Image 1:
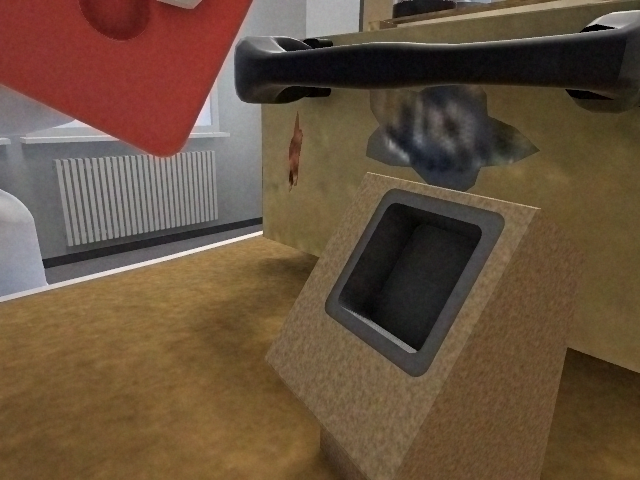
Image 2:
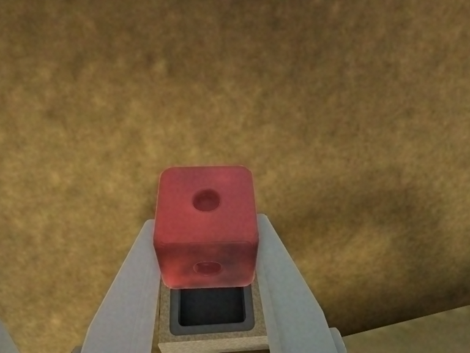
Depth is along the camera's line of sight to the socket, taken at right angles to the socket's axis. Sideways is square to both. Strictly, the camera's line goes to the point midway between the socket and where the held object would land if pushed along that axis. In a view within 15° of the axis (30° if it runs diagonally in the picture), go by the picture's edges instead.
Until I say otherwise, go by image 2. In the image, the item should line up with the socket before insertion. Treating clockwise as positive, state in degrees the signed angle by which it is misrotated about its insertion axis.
+2°
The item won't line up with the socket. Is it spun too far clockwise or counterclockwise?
It's spun 2° too far clockwise.
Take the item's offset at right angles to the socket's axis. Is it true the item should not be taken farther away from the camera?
No
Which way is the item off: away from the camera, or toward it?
toward
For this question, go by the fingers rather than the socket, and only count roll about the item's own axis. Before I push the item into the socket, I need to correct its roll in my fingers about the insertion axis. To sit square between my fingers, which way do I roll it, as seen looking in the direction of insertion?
Counterclockwise
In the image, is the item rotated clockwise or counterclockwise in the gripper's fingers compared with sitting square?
clockwise
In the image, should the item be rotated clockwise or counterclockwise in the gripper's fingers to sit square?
counterclockwise
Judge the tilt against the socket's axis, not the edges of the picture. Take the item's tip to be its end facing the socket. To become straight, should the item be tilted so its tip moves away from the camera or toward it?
It should be tilted so its tip moves away from the camera.
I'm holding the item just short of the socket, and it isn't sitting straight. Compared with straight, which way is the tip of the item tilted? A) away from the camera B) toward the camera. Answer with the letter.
B
